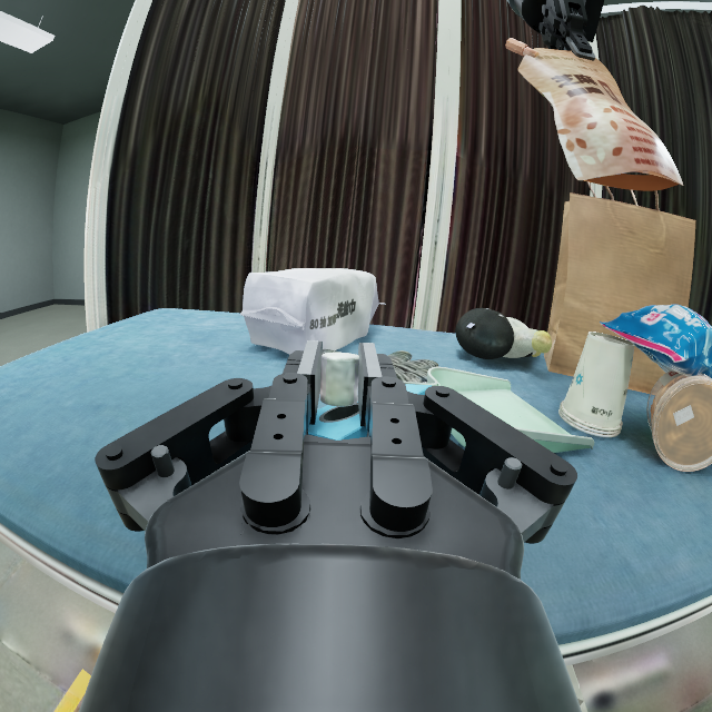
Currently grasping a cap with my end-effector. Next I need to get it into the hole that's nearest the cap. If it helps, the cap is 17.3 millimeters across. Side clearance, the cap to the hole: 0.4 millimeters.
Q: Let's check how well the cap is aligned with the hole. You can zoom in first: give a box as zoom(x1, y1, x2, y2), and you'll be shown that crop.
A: zoom(270, 310, 390, 430)
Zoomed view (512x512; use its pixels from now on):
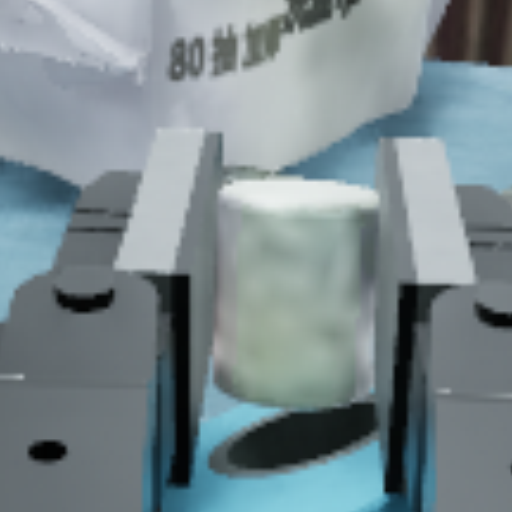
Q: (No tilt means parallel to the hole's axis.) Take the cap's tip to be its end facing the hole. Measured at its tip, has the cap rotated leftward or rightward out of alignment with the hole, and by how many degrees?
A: Leftward, 18°
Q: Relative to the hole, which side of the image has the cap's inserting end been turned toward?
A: Left
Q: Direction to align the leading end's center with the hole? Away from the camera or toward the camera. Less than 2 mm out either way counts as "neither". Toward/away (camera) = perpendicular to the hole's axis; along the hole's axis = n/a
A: neither
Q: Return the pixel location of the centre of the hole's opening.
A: (305, 434)
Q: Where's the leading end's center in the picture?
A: (292, 388)
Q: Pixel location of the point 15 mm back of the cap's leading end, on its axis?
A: (298, 252)
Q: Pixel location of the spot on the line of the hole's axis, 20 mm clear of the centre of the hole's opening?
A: (254, 261)
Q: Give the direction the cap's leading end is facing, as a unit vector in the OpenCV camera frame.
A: [-0.05, 0.99, 0.16]
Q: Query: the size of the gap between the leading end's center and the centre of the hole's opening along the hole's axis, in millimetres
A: 6
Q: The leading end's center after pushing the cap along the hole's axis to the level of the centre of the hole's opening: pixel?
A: (306, 435)
